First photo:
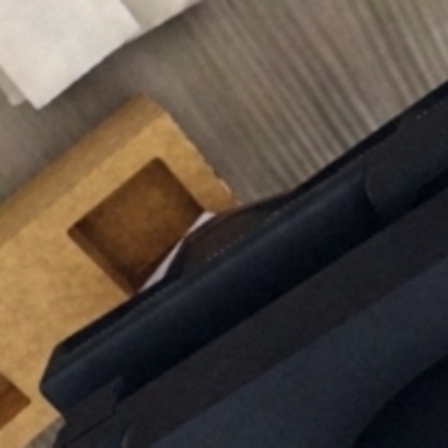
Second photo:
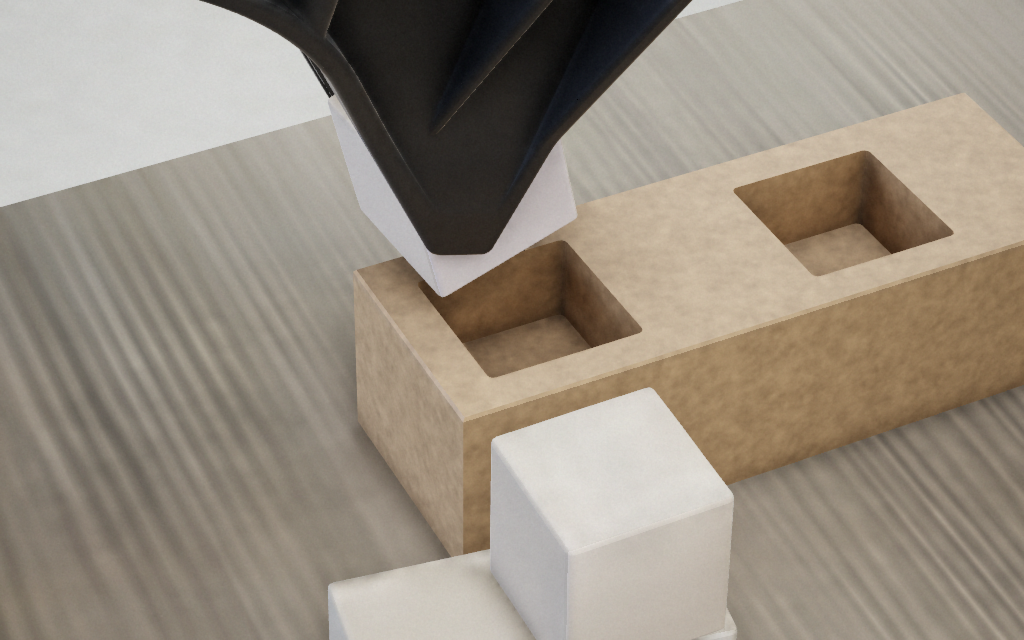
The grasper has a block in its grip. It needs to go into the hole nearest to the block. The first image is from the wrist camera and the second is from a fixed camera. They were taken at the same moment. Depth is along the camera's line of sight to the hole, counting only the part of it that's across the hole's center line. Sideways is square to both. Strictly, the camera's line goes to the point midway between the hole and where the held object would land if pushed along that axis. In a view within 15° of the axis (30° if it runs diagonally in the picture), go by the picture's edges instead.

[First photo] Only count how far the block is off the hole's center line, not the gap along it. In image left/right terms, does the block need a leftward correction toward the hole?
Yes

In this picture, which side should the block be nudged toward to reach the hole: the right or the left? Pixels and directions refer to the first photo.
It should be nudged toward the left.

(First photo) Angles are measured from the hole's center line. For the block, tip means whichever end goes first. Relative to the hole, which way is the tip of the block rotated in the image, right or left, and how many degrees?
Left, 13 degrees

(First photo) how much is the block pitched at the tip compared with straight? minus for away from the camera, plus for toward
-7°

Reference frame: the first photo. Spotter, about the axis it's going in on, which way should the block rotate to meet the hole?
Clockwise

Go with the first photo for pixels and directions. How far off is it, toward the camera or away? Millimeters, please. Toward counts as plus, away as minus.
-19.1 mm

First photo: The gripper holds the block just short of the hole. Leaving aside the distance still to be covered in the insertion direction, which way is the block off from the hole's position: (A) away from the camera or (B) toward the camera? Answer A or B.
A
